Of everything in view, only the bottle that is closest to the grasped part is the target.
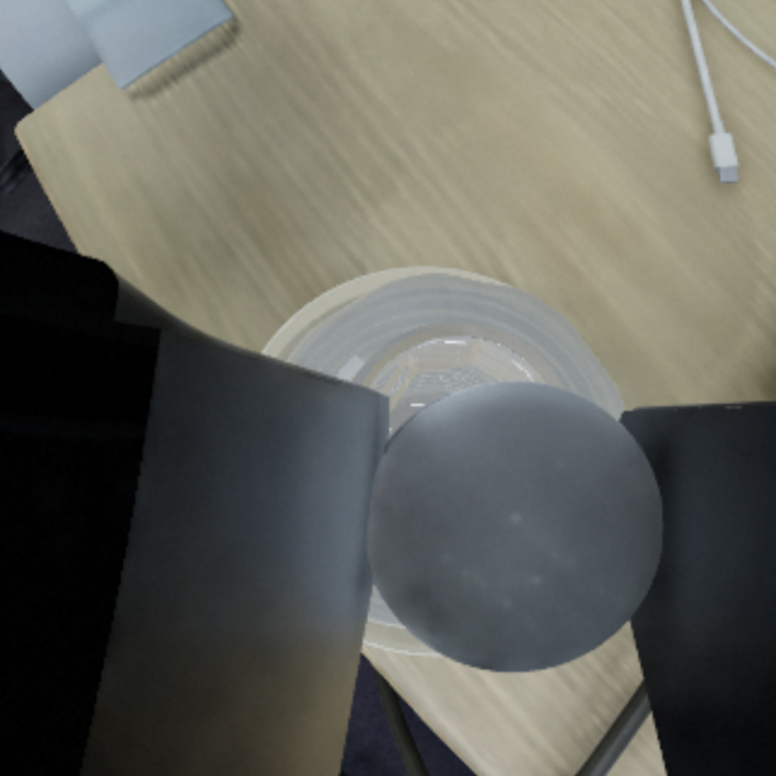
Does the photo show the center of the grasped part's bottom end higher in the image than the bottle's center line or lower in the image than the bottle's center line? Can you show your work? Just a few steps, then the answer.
Leading end at [504, 523], bottle at [463, 430]
Gap along the axis ≈ 8.0 mm
Pushed straight on, it lands at [496, 521]
Its miss has a component of 90.9 px down in the image
Scale that way ≈ 8.82 px/mm
Offset = 90.9 / 8.82 = 10.3 mm
Final answer: Lower

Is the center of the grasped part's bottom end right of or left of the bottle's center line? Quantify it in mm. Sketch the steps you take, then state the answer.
Leading end at [504, 523], bottle at [463, 430]
Gap along the axis ≈ 8.0 mm
Pushed straight on, it lands at [496, 521]
Its miss has a component of 32.7 px right
Scale that way ≈ 8.97 px/mm
Offset = 32.7 / 8.97 = 3.6 mm
Final answer: Right, 3.6 mm

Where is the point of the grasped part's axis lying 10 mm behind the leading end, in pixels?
[516, 527]

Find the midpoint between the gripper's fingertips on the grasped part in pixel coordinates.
[492, 437]

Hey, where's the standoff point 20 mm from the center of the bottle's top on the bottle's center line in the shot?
[478, 410]

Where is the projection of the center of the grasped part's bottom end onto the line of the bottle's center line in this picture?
[468, 423]

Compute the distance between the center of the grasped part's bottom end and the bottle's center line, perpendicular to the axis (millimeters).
10.9 mm
